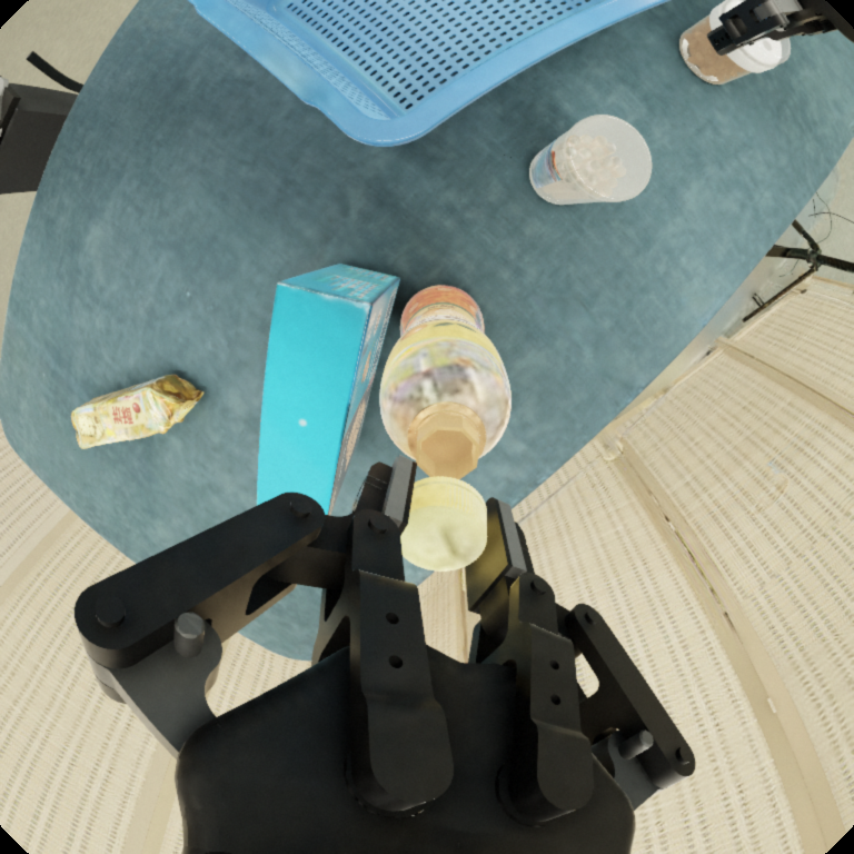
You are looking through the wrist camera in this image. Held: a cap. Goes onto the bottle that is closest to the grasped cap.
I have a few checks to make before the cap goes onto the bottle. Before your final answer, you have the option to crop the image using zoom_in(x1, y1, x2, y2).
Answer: zoom_in(330, 380, 530, 580)
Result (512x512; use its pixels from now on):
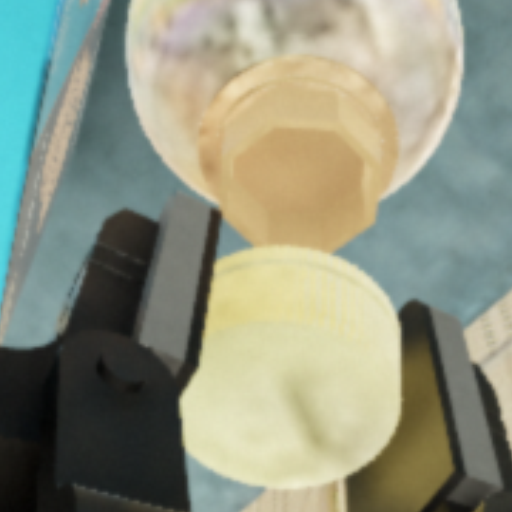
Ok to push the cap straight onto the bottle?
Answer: No. Swing the cap's rear end 3 deg right, pivoting on its leading end. Move the cap 2.0 mm right and 9.1 mm to the near side. Then guide it straight on.
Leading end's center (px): (285, 339)
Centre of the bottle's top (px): (299, 190)
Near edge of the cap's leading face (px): (284, 244)
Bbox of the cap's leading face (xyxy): [170, 244, 400, 421]
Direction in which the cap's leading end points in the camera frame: [0.09, -0.46, 0.88]
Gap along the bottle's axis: 23.3 mm
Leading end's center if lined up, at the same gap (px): (300, 283)
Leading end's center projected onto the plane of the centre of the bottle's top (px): (286, 241)
